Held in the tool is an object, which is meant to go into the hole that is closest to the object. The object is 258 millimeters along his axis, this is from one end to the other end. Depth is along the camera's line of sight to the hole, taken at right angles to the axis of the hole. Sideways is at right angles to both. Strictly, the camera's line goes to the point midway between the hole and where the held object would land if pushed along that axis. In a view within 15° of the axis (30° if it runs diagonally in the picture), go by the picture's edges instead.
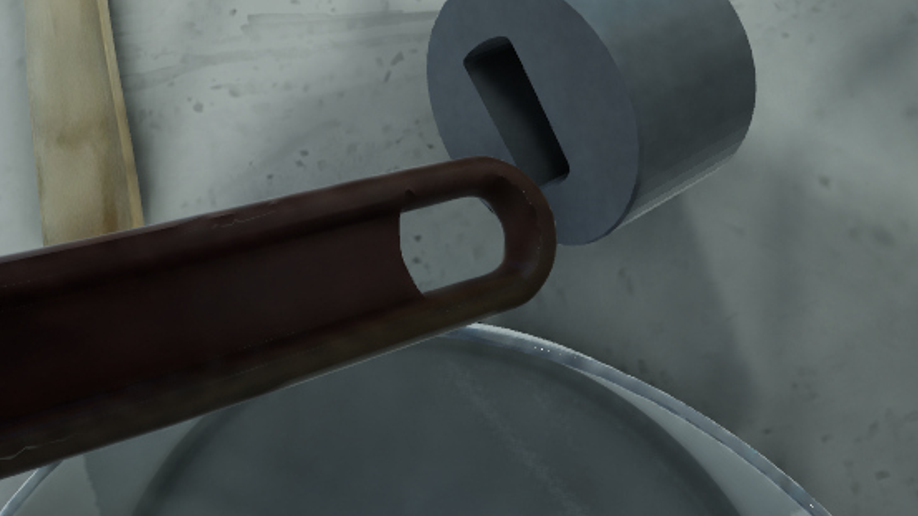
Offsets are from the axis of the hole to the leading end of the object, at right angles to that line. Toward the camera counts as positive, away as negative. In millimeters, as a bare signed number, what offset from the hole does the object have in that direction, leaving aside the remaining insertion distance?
11.4
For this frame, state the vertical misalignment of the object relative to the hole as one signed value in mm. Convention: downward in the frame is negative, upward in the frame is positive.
-15.2 mm
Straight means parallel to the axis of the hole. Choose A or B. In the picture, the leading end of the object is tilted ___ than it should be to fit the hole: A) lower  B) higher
A
